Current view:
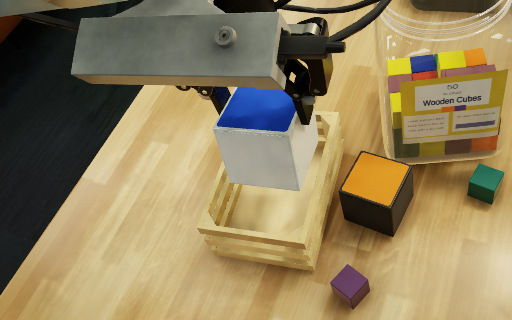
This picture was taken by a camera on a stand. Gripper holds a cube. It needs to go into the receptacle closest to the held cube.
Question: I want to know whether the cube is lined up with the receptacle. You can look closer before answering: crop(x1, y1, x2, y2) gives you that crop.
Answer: crop(180, 80, 420, 320)
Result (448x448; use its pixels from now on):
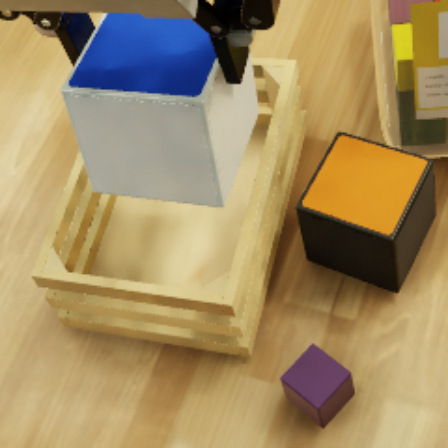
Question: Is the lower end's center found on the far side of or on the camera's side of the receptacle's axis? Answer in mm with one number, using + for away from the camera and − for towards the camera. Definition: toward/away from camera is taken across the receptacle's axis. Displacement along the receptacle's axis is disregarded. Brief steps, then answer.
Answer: Lower end at (178, 152), receptacle at (168, 163)
Gap along the axis ≈ 19.5 mm
Pushed straight in, it lands at (185, 173)
Its miss has a component of 15.4 px towards the camera
Scale that way ≈ 1.45 px/mm
Offset = 15.4 / 1.45 = 10.6 mm
So: -10.6
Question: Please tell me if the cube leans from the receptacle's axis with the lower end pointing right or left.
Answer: Left
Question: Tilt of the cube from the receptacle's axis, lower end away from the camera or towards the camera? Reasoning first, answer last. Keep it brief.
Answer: If it were straight, the cube would be seen about 39° from end-on
It's seen about 47° from end-on
Its top leans 47 - 39 = 8° away from the camera, so its lower end points towards the camera
So: Towards
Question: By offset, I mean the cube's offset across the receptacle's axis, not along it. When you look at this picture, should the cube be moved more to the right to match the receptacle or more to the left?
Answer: left
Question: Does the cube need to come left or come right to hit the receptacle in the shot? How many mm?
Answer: Left, 6.6 mm
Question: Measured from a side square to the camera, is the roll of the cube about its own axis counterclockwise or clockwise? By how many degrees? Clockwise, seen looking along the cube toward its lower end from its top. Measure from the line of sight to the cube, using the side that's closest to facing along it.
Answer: Clockwise, 26°
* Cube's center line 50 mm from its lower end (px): (161, 79)
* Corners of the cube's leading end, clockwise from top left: (137, 102), (260, 112), (224, 209), (92, 193)
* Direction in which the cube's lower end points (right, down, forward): [0.19, 0.71, 0.68]
